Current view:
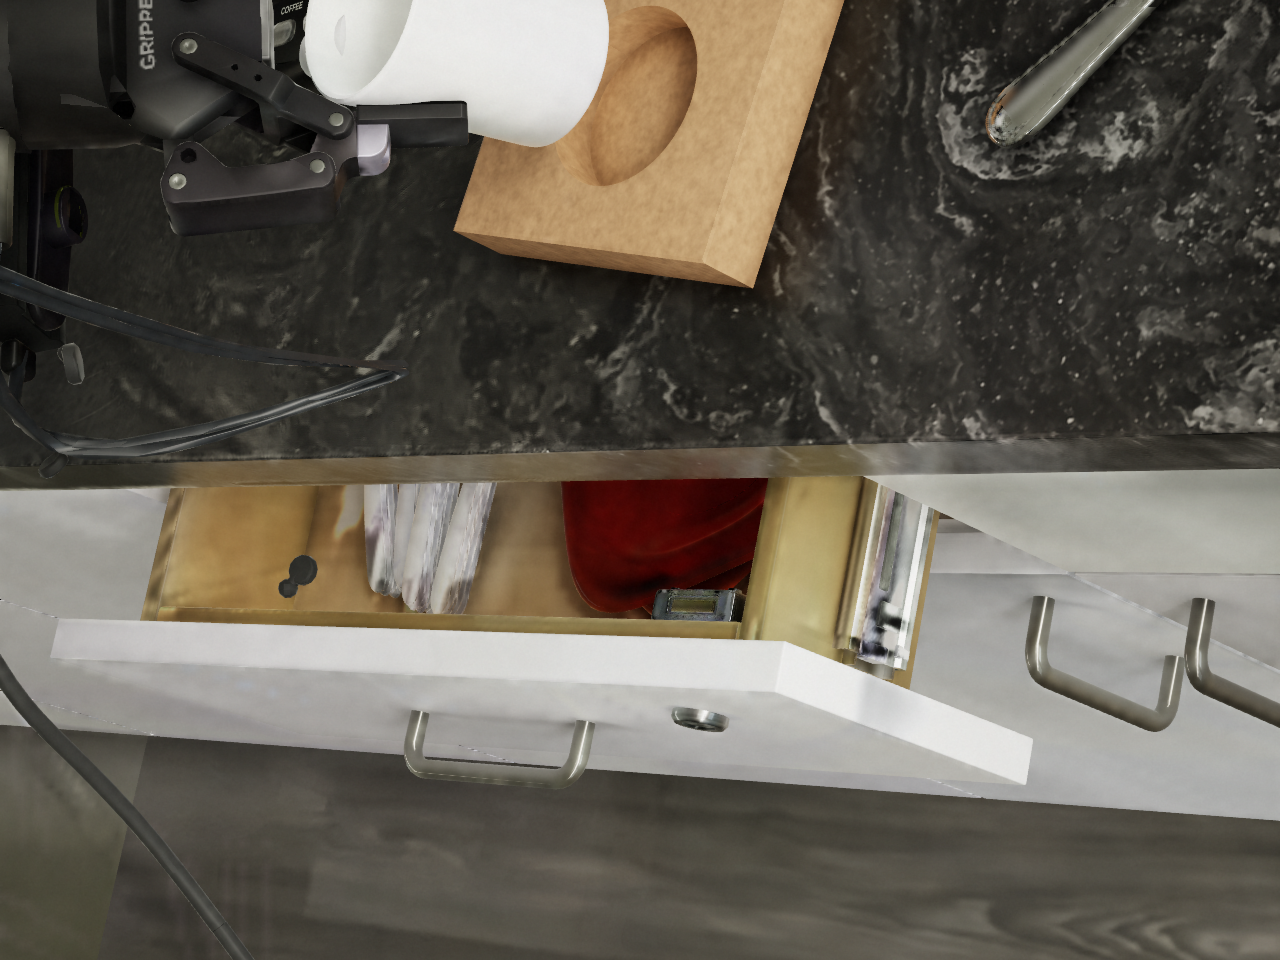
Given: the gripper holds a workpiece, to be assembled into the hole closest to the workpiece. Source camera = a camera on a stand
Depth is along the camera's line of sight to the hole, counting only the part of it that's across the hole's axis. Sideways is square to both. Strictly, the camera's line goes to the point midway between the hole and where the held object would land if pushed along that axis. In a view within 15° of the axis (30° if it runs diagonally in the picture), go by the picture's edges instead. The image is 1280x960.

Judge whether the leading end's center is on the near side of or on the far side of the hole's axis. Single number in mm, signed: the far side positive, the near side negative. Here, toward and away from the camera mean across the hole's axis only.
-0.5
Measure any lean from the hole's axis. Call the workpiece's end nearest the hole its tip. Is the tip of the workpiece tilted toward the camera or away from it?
toward
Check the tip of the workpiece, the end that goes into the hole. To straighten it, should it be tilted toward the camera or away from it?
Away from it
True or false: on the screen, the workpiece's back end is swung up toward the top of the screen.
False
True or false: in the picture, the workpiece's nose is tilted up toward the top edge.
True
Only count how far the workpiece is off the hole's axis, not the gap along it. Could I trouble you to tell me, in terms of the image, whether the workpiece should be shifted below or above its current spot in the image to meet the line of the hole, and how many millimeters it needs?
Above, 1.1 mm
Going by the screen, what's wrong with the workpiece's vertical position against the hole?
It's low
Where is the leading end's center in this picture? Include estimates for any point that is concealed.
(557, 61)
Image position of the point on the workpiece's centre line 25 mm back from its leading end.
(500, 43)
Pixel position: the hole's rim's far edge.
(570, 65)
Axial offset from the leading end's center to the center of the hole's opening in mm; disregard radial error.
35.6 mm
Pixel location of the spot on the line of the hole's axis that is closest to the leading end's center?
(558, 58)
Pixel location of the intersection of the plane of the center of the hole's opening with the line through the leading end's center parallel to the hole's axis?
(623, 98)
